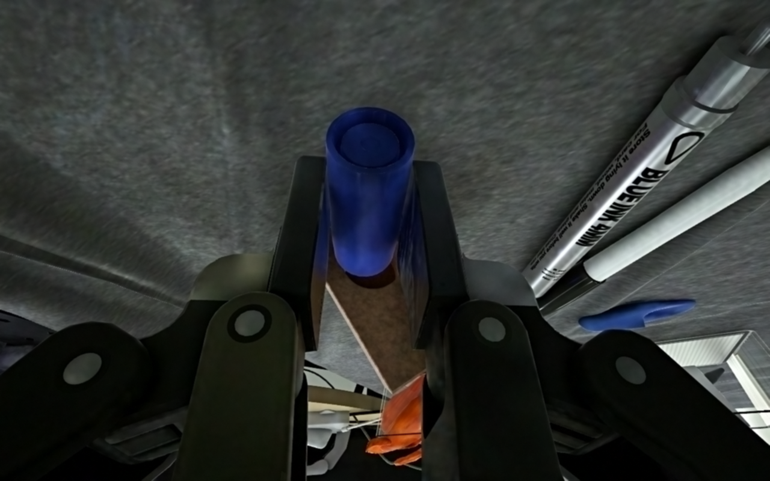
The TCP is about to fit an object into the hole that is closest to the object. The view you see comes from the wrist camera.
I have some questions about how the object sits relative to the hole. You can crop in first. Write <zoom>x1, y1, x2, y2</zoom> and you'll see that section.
<zoom>210, 110, 460, 360</zoom>
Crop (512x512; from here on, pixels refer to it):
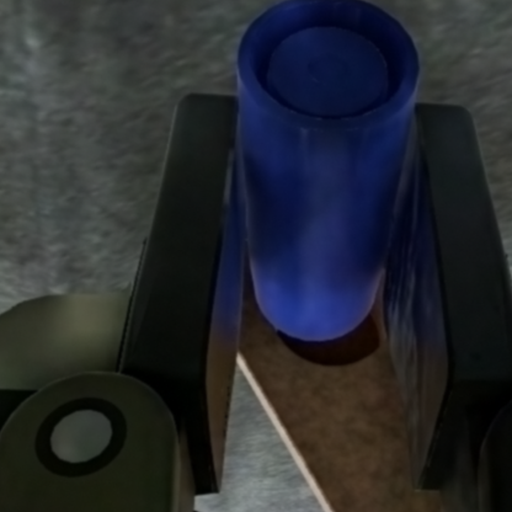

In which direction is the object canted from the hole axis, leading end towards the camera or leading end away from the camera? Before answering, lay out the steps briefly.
If it were straight, the object would be seen about 16° from end-on
It's seen about 26° from end-on
Its tail end leans 26 - 16 = 10° away from the camera, so its leading end points towards the camera
Final answer: Towards
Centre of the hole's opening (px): [333, 303]
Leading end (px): [315, 287]
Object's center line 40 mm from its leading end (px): [326, 102]
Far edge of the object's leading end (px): [320, 235]
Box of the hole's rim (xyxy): [269, 243, 396, 365]
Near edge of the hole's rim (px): [327, 365]
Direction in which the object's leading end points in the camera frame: [-0.08, 0.47, 0.88]
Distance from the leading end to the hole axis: 2.9 mm
